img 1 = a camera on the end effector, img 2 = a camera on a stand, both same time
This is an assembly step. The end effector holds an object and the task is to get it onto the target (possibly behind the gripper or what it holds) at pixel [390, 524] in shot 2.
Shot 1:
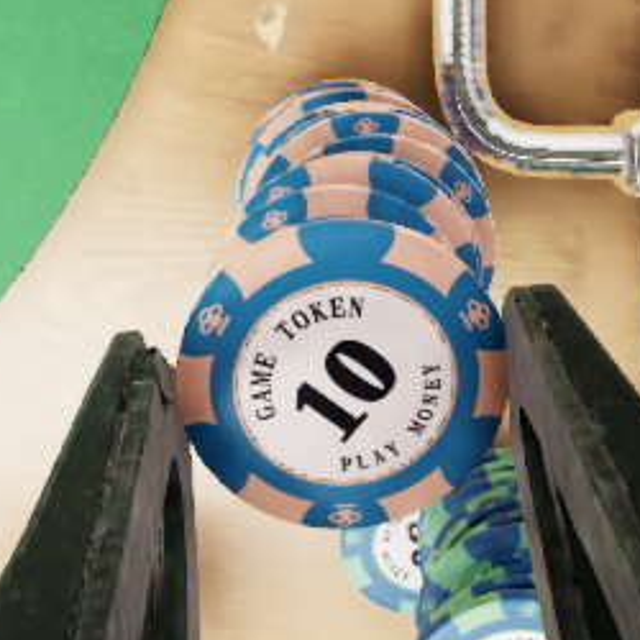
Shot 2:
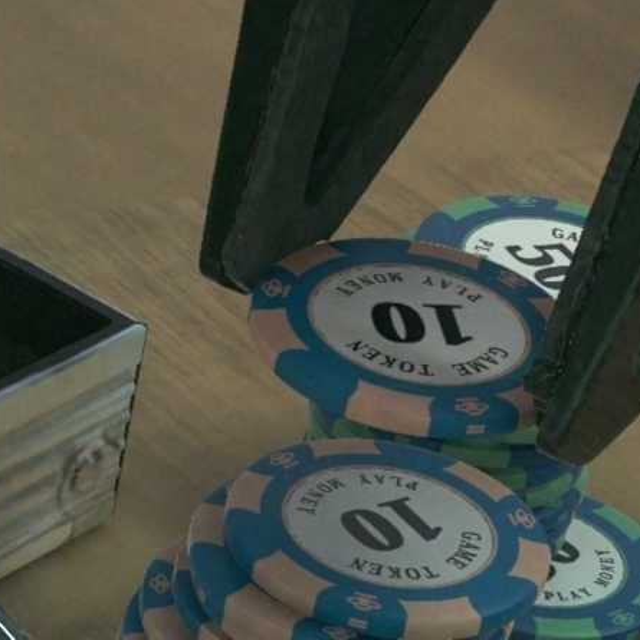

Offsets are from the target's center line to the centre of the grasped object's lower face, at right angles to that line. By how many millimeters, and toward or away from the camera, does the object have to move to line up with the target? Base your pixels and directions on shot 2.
3 mm away from the camera.
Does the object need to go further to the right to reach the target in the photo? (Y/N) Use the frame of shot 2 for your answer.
Y
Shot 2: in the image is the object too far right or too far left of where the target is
too far left
